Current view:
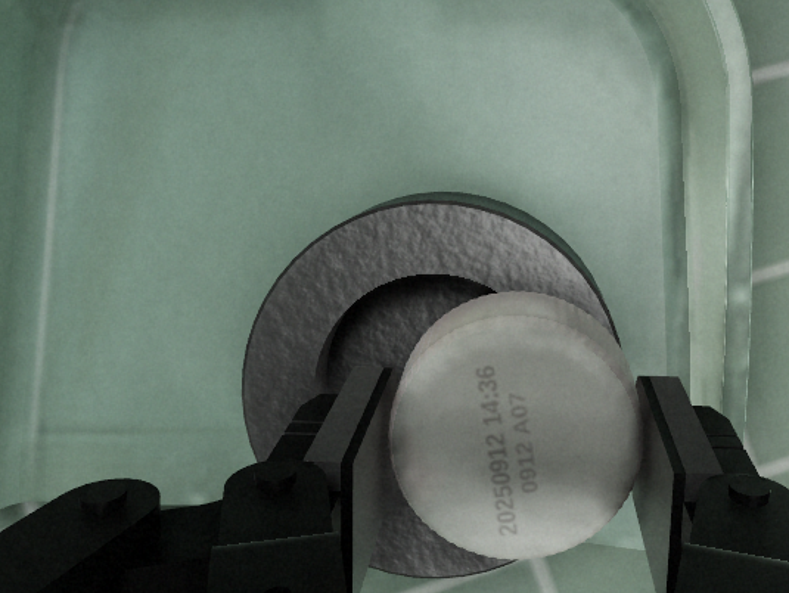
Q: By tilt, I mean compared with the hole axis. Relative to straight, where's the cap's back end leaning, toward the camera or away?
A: It's leaning away from the camera.

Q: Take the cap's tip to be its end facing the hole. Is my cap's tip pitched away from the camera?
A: No.

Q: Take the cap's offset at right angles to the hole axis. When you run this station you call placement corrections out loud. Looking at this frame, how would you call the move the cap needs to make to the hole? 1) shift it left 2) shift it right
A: 1
